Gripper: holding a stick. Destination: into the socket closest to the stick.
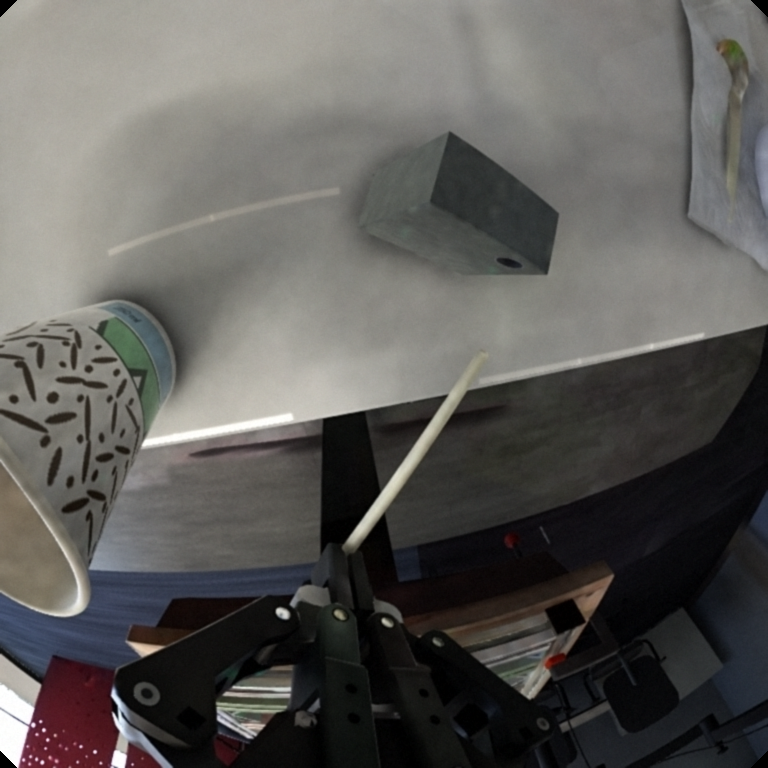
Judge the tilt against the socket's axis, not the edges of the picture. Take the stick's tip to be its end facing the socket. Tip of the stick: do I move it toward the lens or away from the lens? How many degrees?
Away from the lens, 8°
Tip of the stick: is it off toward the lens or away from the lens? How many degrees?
Toward the lens, 8°
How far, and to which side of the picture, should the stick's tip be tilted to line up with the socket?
17° to the left
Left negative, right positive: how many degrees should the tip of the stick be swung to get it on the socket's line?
-17°
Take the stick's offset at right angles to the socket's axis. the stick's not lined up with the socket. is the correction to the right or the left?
to the right
